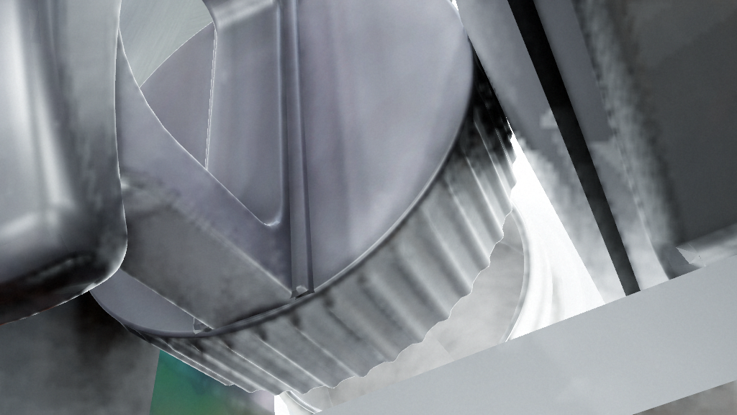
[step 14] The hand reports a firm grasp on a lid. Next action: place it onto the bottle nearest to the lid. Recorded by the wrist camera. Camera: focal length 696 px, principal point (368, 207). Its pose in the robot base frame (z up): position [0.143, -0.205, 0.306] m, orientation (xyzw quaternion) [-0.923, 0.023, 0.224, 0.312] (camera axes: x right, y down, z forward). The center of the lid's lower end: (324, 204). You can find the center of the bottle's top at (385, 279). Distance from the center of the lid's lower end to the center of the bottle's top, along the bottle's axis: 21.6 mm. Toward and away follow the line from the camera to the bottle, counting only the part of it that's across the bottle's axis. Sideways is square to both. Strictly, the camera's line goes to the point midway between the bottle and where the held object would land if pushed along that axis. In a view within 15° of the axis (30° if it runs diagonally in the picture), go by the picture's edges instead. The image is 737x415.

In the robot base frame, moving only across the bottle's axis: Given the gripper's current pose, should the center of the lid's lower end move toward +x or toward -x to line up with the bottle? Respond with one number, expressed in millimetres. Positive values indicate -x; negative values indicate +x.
-2
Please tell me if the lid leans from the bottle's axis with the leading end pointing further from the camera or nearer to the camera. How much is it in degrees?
1.5° further
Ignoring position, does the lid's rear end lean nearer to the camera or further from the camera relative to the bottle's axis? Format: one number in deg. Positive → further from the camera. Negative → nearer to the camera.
-1.5
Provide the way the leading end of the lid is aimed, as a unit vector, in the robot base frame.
[0.00, 0.03, -1.00]
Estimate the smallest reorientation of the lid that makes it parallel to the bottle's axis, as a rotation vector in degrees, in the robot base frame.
[-2, 0, 0]
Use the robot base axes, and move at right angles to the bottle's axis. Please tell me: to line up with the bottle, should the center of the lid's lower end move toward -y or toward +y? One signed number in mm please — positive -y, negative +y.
3
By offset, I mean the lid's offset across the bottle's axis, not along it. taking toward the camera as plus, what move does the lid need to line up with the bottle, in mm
+4 mm
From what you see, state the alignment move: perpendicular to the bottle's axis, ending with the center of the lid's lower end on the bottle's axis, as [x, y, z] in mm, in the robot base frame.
[2.1, -3.0, 0.0]
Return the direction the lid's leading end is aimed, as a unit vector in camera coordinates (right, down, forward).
[0.43, 0.54, 0.72]
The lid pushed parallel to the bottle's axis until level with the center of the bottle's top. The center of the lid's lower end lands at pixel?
(376, 267)
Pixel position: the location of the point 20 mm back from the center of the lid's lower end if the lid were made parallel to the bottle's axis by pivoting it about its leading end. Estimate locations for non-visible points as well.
(263, 130)
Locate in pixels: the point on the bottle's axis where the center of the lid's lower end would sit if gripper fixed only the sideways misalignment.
(333, 216)
